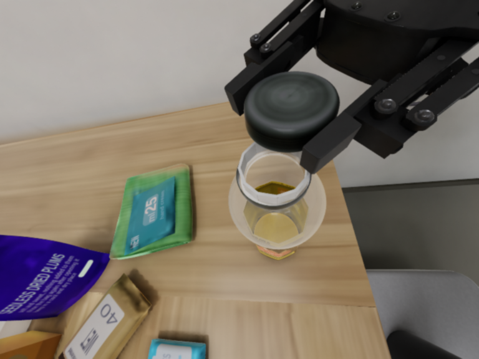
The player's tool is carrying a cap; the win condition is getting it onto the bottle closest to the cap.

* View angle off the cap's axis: 47 deg
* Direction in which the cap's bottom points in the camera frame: [0.16, 0.46, 0.87]
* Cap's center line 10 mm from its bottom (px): [289, 101]
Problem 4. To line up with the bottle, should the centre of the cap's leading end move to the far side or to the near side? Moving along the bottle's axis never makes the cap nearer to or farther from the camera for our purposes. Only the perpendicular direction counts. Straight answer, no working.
Near side
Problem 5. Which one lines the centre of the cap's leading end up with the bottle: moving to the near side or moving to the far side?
Near side
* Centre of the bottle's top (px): [273, 164]
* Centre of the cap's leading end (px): [287, 119]
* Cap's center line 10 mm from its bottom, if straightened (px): [288, 101]
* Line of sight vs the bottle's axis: 32 deg
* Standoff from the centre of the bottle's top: 8.7 mm
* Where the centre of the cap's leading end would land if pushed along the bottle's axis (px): [286, 131]
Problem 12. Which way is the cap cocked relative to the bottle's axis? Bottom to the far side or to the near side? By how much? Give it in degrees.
0 deg
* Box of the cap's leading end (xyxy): [245, 91, 332, 153]
